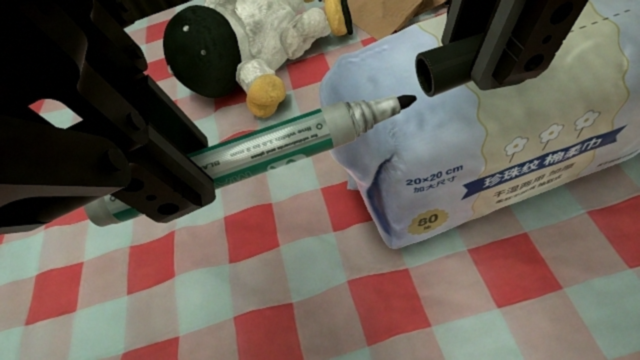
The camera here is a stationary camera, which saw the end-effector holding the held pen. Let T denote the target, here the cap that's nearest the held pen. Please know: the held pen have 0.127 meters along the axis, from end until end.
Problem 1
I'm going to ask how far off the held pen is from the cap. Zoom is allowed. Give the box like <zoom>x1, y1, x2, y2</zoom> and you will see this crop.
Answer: <zoom>330, 30, 460, 160</zoom>
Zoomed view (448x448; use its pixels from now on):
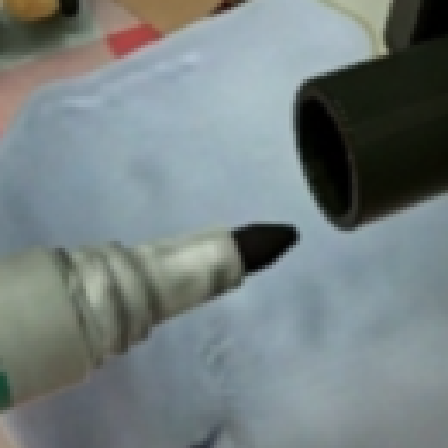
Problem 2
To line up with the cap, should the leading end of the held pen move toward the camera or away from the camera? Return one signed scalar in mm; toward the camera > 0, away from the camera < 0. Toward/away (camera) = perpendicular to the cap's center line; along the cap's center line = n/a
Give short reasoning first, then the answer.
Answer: Leading end at (296, 233), cap at (325, 157)
Gap along the axis ≈ 4.0 mm
Pushed straight in, it lands at (331, 220)
Its miss has a component of 12.3 px away from the camera
Scale that way ≈ 3.26 px/mm
Offset = 12.3 / 3.26 = 3.8 mm
So: 3.8
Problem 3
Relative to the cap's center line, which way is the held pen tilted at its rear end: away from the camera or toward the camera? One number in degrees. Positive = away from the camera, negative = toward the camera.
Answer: 0
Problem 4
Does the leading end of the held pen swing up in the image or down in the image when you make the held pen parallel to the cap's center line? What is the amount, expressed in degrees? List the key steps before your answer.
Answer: Leading end at (296, 233)
30 mm back along its center line: (36, 323)
If it were straight, that would be at (37, 326)
The difference has a component of 2.8 px up in the image
At about 9.25 px/mm, that's 2.8 / 9.25 = 0.3 mm
Its rear end leans asin(0.3 / 30) = 1° that way, so its leading end points down in the image
So: up, 1°
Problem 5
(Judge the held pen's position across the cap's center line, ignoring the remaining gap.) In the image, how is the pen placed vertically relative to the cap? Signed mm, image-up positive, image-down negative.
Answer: -6.5 mm
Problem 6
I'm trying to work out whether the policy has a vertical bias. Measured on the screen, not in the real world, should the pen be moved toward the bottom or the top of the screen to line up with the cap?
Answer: Top
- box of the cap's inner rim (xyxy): [299, 97, 352, 215]
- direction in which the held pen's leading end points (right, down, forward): [0.94, -0.33, 0.01]
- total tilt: 1°
